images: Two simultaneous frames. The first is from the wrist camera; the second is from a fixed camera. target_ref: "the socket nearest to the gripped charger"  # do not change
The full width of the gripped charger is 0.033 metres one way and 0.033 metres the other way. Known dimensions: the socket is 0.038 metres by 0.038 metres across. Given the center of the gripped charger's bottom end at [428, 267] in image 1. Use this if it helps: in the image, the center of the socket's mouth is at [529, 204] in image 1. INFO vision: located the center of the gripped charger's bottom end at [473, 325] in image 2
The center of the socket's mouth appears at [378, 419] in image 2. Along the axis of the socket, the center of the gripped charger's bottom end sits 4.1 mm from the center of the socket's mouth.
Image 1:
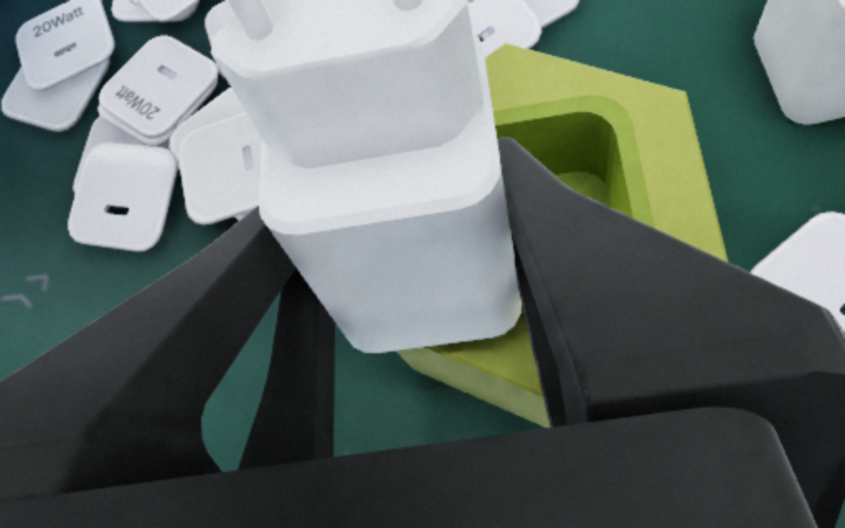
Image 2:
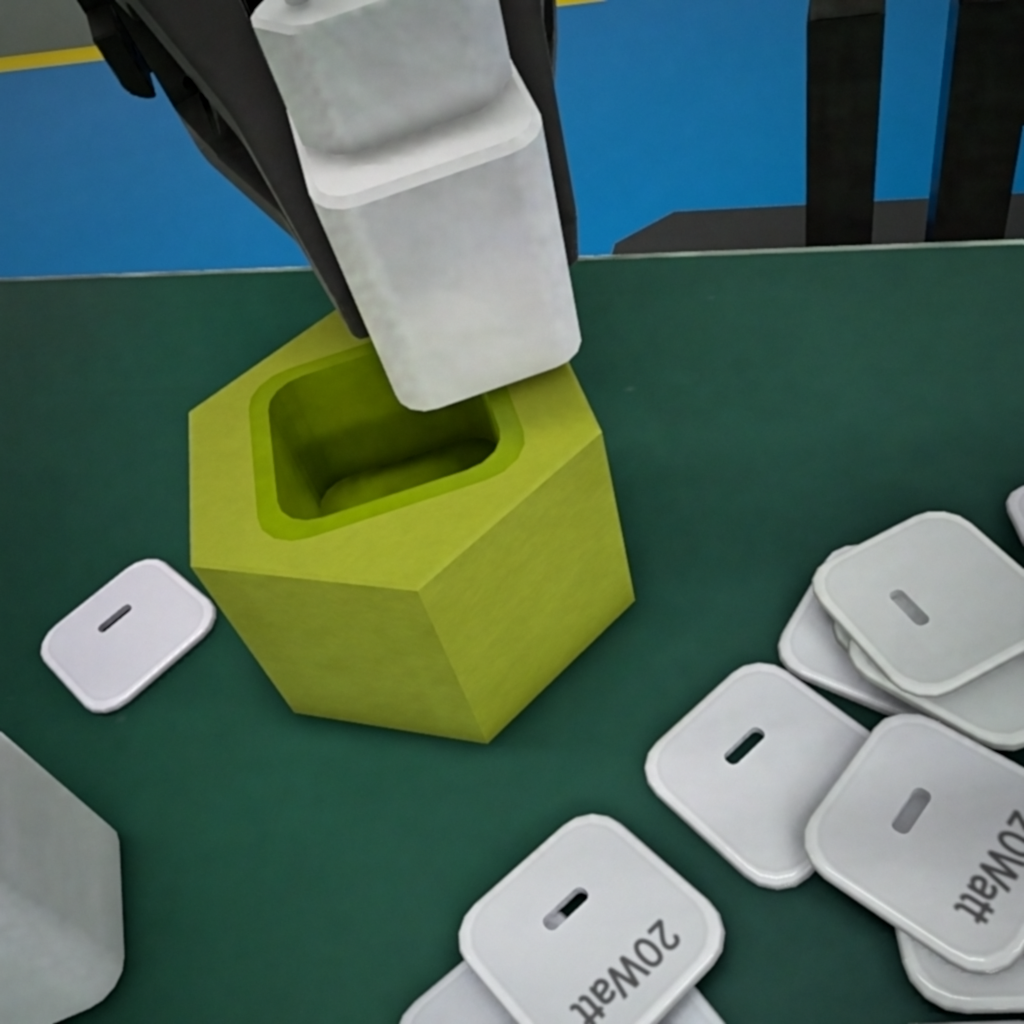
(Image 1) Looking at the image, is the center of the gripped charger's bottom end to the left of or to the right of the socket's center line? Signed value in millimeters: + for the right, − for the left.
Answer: -22
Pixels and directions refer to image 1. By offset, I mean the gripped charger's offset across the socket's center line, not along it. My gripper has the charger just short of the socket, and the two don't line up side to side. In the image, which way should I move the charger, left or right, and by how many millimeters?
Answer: Right, 22 mm
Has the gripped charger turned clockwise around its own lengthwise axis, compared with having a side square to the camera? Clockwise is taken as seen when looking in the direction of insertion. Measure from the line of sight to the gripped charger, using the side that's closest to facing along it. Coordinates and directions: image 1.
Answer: yes
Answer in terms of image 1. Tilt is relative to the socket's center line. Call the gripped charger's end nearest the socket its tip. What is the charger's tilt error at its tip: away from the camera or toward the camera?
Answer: The tip is off by 8° toward the camera.
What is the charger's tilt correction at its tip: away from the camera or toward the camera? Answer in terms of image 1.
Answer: The tip needs 8° away from the camera.
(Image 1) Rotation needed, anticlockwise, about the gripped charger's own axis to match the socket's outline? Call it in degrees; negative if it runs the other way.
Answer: -1
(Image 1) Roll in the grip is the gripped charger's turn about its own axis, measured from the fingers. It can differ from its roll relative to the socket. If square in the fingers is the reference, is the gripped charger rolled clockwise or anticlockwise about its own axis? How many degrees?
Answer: clockwise, 1°
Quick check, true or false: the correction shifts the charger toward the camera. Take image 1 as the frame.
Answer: False
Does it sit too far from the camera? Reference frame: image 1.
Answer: No.
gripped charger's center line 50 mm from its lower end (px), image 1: [360, 88]
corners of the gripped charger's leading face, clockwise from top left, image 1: [343, 209], [503, 183], [526, 334], [345, 359]
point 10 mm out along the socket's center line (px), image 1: [526, 182]
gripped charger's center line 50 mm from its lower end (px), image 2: [394, 66]
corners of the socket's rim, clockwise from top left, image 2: [265, 387], [461, 323], [509, 456], [280, 531]
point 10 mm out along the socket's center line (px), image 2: [359, 374]
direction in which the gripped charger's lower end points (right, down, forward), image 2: [0.18, 0.55, 0.82]
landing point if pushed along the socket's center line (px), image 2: [478, 343]
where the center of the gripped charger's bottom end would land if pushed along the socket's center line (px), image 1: [431, 274]
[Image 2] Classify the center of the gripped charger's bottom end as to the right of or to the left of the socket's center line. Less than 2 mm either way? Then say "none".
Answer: right
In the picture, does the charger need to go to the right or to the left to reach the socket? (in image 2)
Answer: It needs to go to the left.
